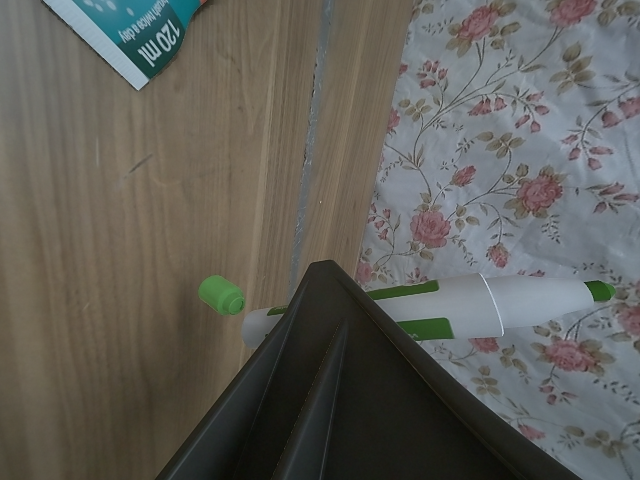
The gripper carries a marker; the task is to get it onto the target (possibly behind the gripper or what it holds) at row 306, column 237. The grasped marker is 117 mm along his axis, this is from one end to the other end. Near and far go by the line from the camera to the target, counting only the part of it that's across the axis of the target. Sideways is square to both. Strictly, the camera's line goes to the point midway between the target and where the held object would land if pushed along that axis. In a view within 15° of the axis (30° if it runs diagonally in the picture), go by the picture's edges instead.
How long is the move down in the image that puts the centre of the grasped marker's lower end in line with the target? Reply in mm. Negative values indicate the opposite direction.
-3.8
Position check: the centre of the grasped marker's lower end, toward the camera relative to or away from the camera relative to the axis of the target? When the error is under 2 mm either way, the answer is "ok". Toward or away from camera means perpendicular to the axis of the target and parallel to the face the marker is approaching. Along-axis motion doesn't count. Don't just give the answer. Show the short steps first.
Leading end at (254, 329), target at (237, 306)
Gap along the axis ≈ 22.6 mm
Pushed straight on, it lands at (228, 309)
Its miss has a component of 5.7 px toward the camera
Scale that way ≈ 1.3 px/mm
Offset = 5.7 / 1.3 = 4.4 mm
So: toward
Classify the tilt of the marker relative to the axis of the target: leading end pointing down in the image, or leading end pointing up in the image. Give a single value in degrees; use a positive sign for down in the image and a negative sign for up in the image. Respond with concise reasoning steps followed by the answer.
Leading end at (254, 329)
50 mm back along its center line: (351, 318)
If it were straight, that would be at (345, 397)
The difference has a component of 66.8 px up in the image
At about 2.96 px/mm, that's 66.8 / 2.96 = 22.6 mm
Its rear end leans asin(22.6 / 50) = 27° that way, so its leading end points down in the image
So: +27
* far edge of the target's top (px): (243, 310)
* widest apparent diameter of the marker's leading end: 39 px
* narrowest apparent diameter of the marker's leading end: 27 px
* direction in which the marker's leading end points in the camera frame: [-0.86, 0.26, 0.44]
